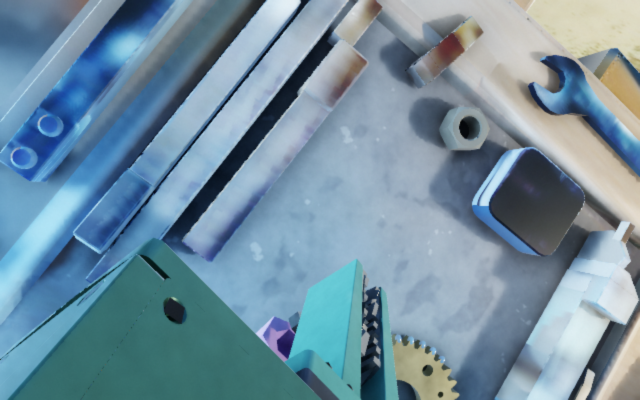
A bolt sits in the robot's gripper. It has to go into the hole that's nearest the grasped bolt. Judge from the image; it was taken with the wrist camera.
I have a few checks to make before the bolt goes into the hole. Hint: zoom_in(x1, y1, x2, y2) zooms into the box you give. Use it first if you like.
zoom_in(230, 280, 330, 380)
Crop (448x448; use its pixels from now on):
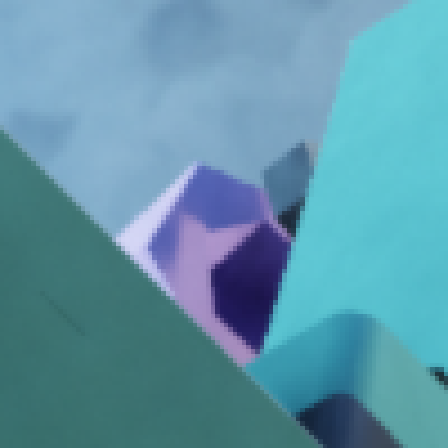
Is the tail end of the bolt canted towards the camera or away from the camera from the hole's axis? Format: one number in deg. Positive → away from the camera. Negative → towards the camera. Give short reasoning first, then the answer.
Leading end at [300, 219]
10 mm back along its center line: [386, 154]
If it were straight, that would be at [371, 154]
The difference has a component of 14.3 px away from the camera
At about 5.88 px/mm, that's 14.3 / 5.88 = 2.4 mm
Its tail end leans asin(2.4 / 10) = 14° that way, so its leading end points towards the camera
Answer: 14
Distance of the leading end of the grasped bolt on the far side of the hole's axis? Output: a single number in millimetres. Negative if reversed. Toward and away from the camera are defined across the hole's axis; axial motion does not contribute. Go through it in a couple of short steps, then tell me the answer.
Leading end at [300, 219], hole at [274, 296]
Gap along the axis ≈ 5.0 mm
Pushed straight in, it lands at [266, 251]
Its miss has a component of 22.6 px away from the camera
Scale that way ≈ 6.58 px/mm
Offset = 22.6 / 6.58 = 3.4 mm
Answer: 3.4
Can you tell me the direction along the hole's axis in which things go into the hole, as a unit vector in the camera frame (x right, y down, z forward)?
[-0.65, 0.67, 0.36]
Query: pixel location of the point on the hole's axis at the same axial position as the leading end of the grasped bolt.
[310, 265]
